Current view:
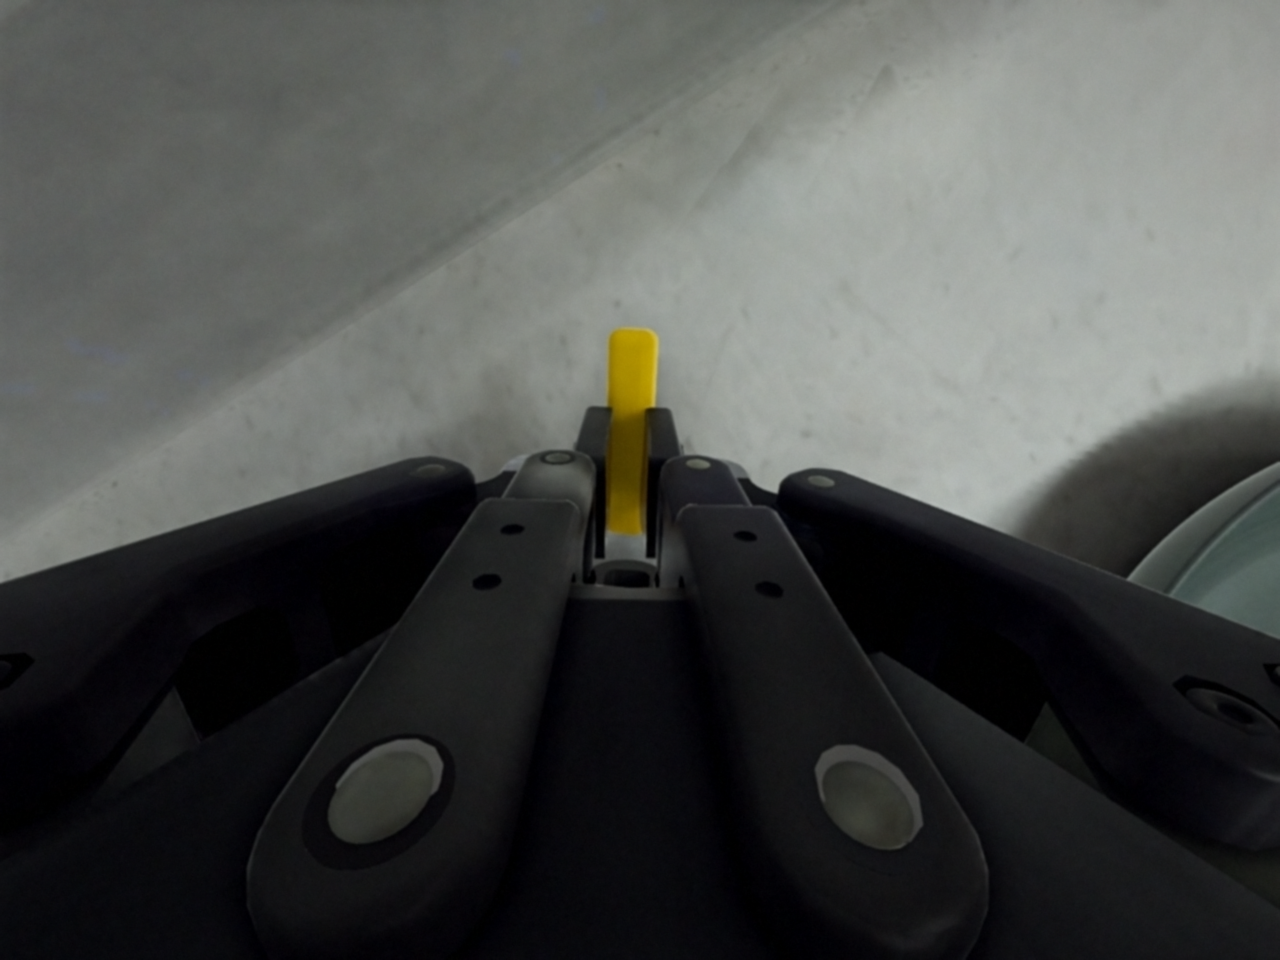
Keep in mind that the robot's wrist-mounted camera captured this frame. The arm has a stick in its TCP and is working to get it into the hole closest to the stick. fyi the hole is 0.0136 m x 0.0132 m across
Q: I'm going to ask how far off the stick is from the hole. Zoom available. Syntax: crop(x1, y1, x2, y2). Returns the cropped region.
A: crop(470, 390, 730, 650)
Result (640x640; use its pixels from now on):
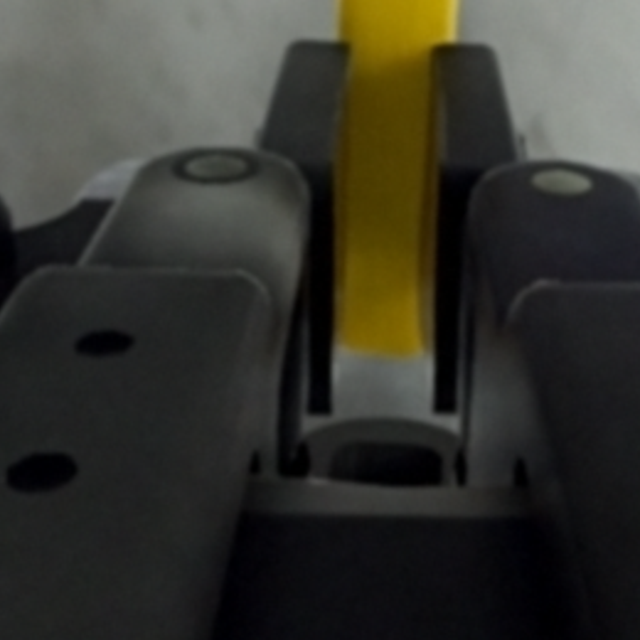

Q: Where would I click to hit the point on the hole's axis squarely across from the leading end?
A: (389, 343)

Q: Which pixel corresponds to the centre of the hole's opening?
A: (385, 472)

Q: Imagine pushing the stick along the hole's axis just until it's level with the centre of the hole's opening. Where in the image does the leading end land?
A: (381, 471)

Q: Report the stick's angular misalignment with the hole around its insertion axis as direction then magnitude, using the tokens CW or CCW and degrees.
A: CW 8

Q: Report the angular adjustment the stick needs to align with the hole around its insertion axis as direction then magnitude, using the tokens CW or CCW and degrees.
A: CCW 8

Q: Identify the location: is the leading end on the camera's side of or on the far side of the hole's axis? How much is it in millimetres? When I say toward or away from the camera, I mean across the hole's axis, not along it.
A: 0.2 mm to the far side

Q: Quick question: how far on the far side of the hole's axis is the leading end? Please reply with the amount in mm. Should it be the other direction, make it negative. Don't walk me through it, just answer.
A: +0.2

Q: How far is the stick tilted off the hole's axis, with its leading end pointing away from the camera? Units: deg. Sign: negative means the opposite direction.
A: 0

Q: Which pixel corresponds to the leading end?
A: (386, 342)

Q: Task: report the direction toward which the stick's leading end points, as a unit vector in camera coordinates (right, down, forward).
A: [-0.04, 0.94, 0.34]

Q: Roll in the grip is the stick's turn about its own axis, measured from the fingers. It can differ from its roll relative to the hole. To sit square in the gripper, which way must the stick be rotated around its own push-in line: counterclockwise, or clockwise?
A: It must be rotated counterclockwise, by 13 degrees.

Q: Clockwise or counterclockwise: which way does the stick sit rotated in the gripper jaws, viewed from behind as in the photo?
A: Clockwise

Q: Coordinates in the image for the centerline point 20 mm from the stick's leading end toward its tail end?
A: (392, 171)

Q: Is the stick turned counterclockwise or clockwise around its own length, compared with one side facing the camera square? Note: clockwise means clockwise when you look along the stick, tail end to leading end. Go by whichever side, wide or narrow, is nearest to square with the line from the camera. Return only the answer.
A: clockwise

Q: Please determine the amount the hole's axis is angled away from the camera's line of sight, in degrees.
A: 58
